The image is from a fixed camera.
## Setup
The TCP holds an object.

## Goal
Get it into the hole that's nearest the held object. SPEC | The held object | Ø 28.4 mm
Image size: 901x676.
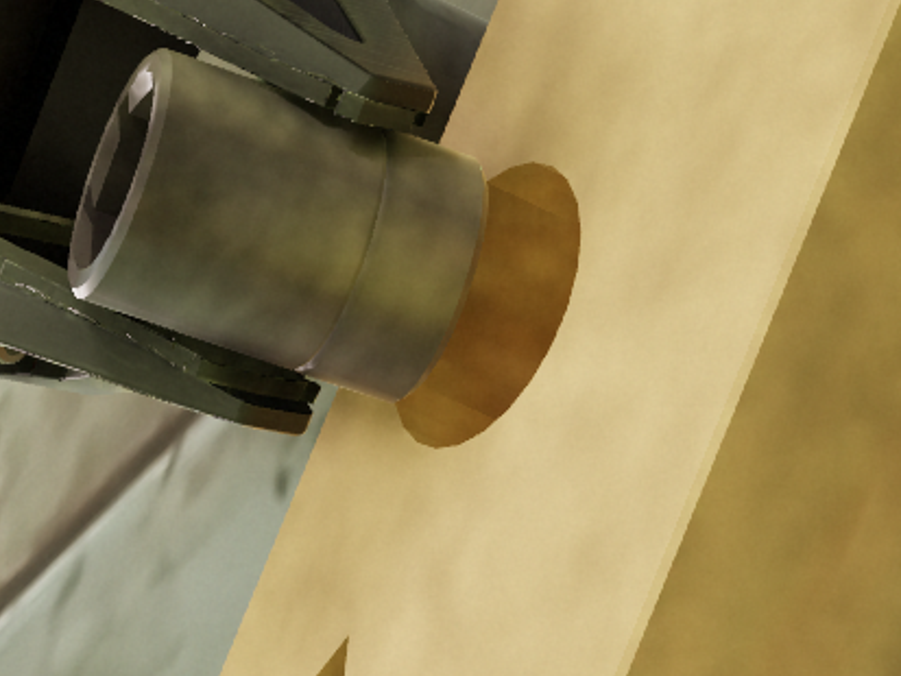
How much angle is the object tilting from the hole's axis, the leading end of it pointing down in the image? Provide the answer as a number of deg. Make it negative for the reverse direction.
-5
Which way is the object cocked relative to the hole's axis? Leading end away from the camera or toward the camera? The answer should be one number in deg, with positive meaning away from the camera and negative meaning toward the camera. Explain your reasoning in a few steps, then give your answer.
If it were straight, the object would be seen about 61° from end-on
It's seen about 75° from end-on
Its rear end leans 75 - 61 = 14° away from the camera, so its leading end points toward the camera
Final answer: -14
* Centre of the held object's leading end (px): [437, 282]
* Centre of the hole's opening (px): [484, 304]
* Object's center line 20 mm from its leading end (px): [269, 224]
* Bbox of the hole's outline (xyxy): [392, 161, 581, 448]
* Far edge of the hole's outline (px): [417, 273]
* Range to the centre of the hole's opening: 51.9 cm
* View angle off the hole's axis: 60°
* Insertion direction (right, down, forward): [0.82, 0.37, 0.44]
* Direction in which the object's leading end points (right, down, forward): [0.92, 0.32, 0.22]
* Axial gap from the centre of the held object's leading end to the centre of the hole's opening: 6.3 mm
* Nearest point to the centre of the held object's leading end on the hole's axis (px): [439, 283]
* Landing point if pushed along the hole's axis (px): [483, 303]
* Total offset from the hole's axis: 0.3 mm
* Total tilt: 15°
